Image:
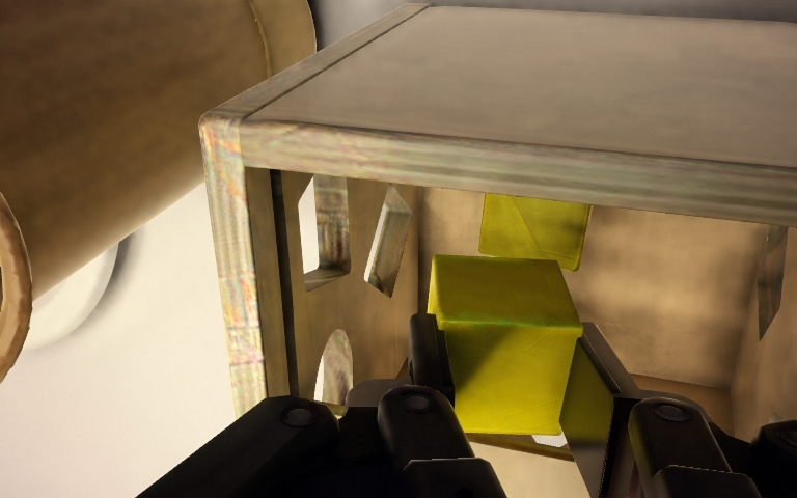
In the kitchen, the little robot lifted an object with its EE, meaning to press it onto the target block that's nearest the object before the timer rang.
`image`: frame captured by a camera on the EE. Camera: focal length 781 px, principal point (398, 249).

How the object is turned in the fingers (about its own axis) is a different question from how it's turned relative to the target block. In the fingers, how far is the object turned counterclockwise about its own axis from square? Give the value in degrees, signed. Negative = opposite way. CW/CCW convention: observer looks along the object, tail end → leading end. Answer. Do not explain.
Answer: 1
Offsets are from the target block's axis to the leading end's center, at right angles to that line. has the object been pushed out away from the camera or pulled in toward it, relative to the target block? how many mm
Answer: pushed out away from the camera, 8 mm
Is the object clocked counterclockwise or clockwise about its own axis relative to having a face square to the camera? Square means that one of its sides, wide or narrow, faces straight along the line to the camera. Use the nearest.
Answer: clockwise
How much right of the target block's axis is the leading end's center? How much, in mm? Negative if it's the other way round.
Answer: -2
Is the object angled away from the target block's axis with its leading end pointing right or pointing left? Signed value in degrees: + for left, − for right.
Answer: 18
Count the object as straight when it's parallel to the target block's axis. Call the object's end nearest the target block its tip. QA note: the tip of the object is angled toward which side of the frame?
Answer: Left
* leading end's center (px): (488, 308)
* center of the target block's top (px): (533, 219)
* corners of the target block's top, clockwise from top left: (487, 161), (595, 179), (578, 274), (476, 254)
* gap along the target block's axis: 39 mm
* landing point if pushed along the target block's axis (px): (516, 240)
